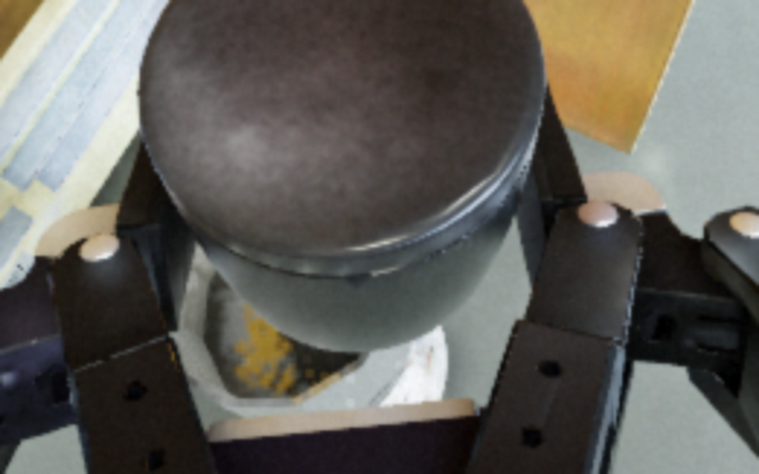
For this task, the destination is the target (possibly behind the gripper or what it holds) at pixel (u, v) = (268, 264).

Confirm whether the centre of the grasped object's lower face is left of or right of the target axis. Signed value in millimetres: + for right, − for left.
18
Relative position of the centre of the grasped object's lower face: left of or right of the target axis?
Right
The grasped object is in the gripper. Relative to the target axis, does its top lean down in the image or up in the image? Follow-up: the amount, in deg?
Up, 10°
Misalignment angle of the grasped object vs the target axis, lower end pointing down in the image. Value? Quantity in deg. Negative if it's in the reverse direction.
10
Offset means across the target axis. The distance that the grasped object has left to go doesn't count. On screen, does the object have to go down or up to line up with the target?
Down
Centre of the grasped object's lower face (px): (360, 211)
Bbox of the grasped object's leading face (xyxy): [220, 91, 501, 354]
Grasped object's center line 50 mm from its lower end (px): (339, 58)
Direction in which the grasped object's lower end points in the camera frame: [0.02, 0.62, 0.78]
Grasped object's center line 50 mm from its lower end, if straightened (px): (320, 115)
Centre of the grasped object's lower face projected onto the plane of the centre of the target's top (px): (364, 221)
